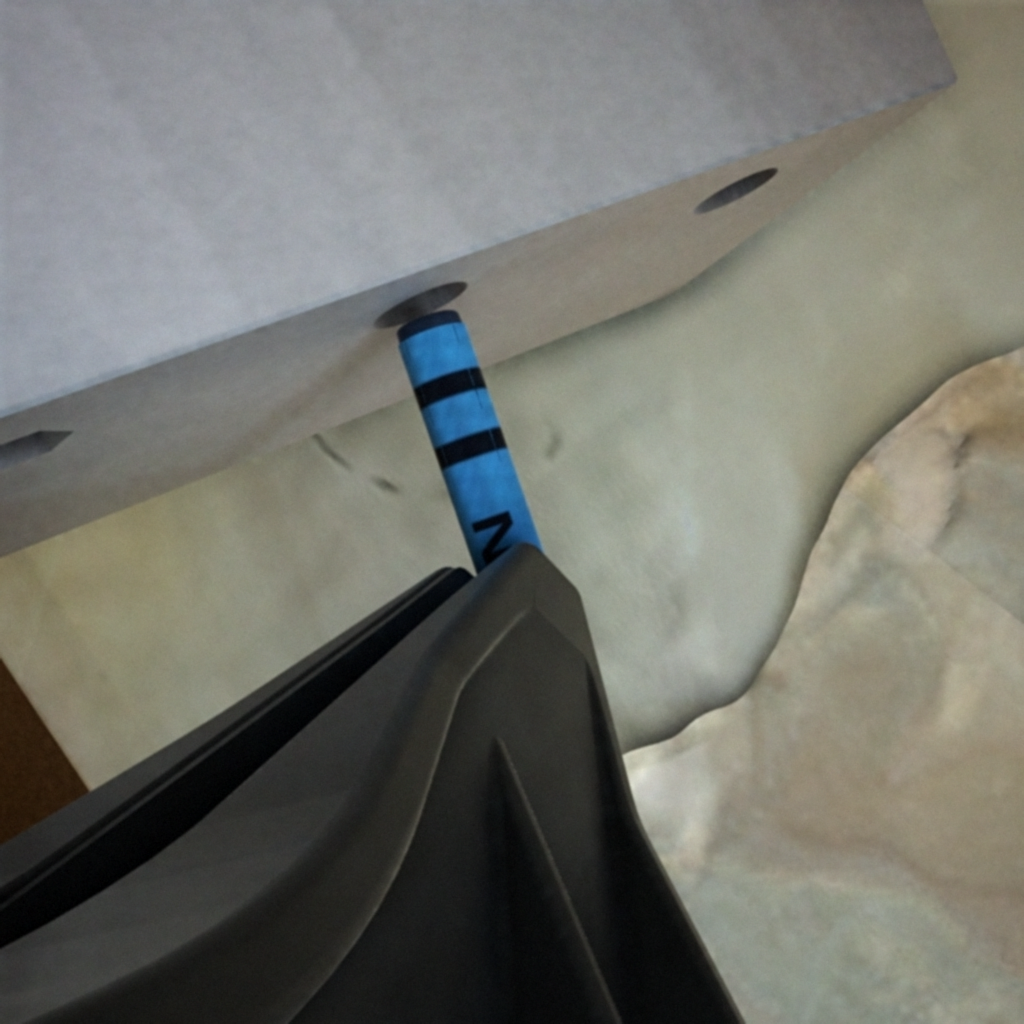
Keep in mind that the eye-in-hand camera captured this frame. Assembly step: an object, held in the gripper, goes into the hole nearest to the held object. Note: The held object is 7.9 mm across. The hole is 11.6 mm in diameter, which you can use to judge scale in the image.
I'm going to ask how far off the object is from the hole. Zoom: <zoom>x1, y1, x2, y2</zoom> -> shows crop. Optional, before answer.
<zoom>280, 270, 630, 620</zoom>
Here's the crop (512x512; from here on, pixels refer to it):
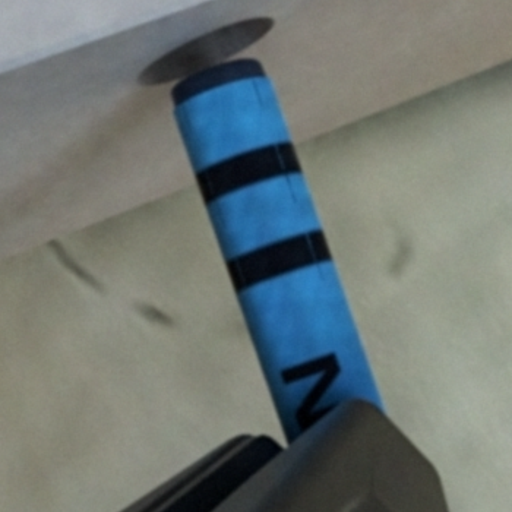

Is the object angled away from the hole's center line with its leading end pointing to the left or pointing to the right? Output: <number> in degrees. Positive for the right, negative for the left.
+5

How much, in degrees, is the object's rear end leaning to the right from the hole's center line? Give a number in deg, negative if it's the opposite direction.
-5

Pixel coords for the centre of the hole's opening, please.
[205, 52]

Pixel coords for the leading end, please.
[214, 73]

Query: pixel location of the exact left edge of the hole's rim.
[136, 83]

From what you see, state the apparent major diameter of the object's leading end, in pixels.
96 px

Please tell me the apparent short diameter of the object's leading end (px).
19 px

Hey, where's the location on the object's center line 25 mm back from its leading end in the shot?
[321, 383]

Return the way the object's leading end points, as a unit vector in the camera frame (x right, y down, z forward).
[-0.33, -0.94, 0.01]

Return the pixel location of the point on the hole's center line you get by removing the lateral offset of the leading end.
[215, 74]

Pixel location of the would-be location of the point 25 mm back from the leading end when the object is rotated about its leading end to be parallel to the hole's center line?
[349, 372]
